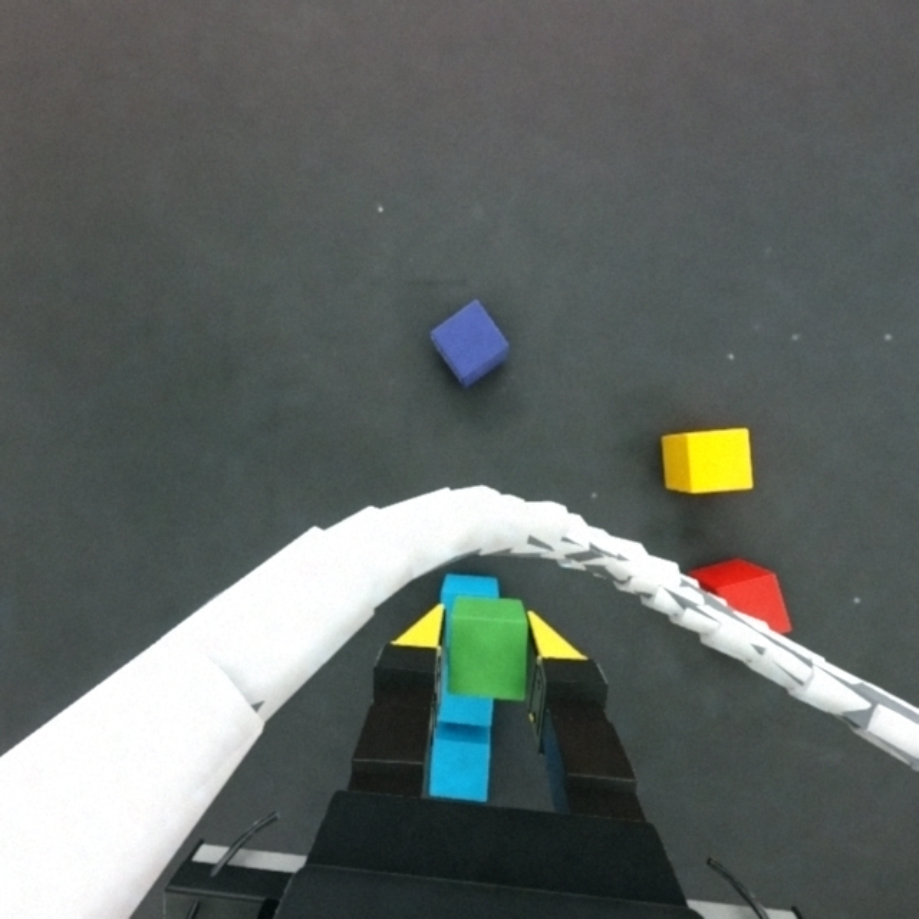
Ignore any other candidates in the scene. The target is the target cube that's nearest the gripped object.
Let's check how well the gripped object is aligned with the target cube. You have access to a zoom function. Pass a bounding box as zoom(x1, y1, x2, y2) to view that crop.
zoom(380, 520, 540, 680)
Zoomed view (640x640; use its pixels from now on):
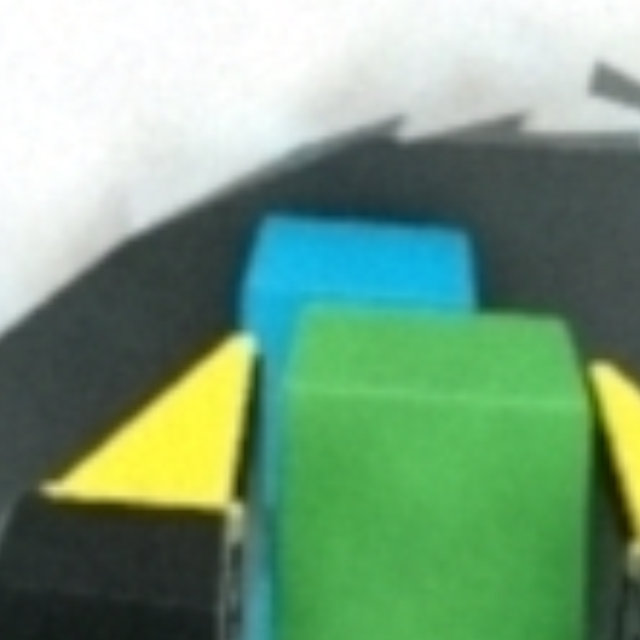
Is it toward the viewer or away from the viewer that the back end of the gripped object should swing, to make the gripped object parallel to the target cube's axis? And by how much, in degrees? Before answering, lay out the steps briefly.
If it were straight, the gripped object would be seen about 23° from end-on
It's seen about 19° from end-on
Its back end leans 23 - 19 = 4° toward the viewer, so its leading end points away from the viewer
Answer: 4° away
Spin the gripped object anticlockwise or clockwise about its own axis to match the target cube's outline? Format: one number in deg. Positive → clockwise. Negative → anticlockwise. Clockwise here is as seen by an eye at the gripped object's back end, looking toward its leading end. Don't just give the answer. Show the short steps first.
Across its leading end, its midline runs from (295, 432) to (559, 451)
Matched to the target cube, that would run from (295, 430) to (559, 453)
So it's rolled about 1° anticlockwise
Answer: 1
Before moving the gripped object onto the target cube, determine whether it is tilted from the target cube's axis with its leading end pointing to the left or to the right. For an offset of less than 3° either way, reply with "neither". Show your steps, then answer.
Leading end at (426, 442)
20 mm back along its center line: (427, 511)
If it were straight, that would be at (428, 524)
The difference has a component of 0.7 px to the left
At about 9.89 px/mm, that's 0.7 / 9.89 = 0.1 mm
Its back end leans asin(0.1 / 20) = 0° that way
Answer: neither
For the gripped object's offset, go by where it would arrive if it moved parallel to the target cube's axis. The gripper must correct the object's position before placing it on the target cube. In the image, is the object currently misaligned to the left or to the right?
To the right
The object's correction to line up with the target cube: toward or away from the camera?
Away
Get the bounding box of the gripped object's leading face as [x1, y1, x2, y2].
[288, 300, 564, 586]
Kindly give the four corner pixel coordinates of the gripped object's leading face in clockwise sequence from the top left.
(301, 300), (564, 317), (554, 586), (288, 566)
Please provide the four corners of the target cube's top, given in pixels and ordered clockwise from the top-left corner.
(243, 279), (475, 297), (461, 527), (229, 507)
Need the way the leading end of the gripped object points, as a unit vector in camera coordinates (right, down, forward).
[0.06, 0.06, 1.00]
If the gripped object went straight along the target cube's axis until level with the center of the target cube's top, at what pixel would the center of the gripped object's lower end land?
(425, 355)
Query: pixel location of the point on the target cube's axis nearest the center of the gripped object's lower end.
(343, 495)
